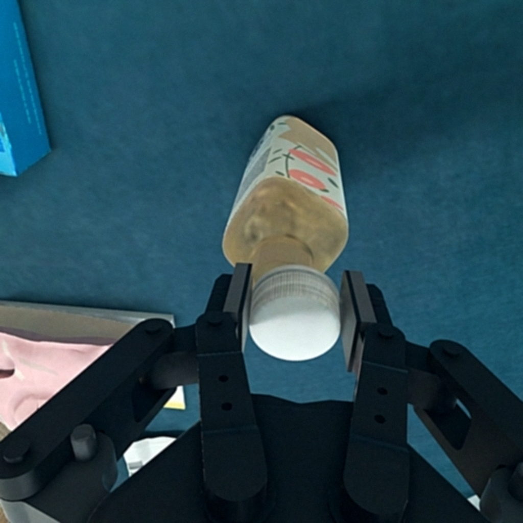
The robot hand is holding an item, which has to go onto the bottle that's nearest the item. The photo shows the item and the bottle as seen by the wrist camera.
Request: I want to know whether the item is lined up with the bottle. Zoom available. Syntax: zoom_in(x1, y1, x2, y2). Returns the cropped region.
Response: zoom_in(240, 200, 410, 370)
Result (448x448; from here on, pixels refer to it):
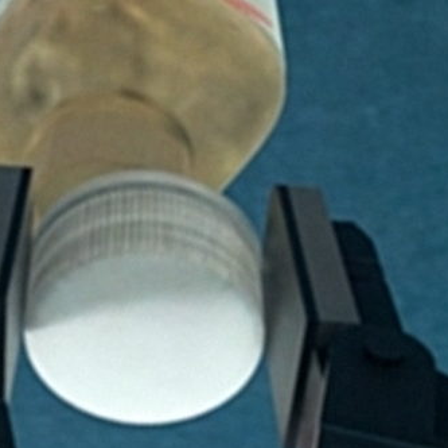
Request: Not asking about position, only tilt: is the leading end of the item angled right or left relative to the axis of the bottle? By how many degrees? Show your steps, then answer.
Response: Leading end at x=144, y=263
10 mm back along its center line: x=143, y=305
If it were straight, that would be at x=142, y=303
The difference has a component of 1.5 px right
At about 6.41 px/mm, that's 1.5 / 6.41 = 0.2 mm
Its tail end leans asin(0.2 / 10) = 1° that way, so its leading end points left
Answer: Left, 1 degree
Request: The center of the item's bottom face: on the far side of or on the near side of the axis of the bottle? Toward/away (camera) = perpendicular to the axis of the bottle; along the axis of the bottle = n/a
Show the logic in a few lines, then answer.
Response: Leading end at x=144, y=263, bottle at x=103, y=234
Gap along the axis ≈ 12.5 mm
Pushed straight on, it lands at x=146, y=219
Its miss has a component of 18.4 px to the near side
Scale that way ≈ 4.66 px/mm
Offset = 18.4 / 4.66 = 3.9 mm
Answer: Near side
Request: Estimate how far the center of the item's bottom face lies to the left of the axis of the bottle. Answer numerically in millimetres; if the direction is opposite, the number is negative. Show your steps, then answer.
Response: Leading end at x=144, y=263, bottle at x=103, y=234
Gap along the axis ≈ 12.5 mm
Pushed straight on, it lands at x=146, y=219
Its miss has a component of 41.9 px right
Scale that way ≈ 5.75 px/mm
Offset = 41.9 / 5.75 = 7.3 mm
Answer: -7.3
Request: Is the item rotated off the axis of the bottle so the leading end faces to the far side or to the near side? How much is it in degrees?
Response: Near side, 2 degrees
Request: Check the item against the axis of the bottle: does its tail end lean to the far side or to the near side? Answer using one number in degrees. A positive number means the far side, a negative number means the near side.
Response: 2
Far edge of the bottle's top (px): x=98, y=305
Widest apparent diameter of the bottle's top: 182 px
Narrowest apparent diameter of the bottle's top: 146 px
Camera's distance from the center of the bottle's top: 19.9 cm
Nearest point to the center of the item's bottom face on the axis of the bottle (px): x=98, y=279
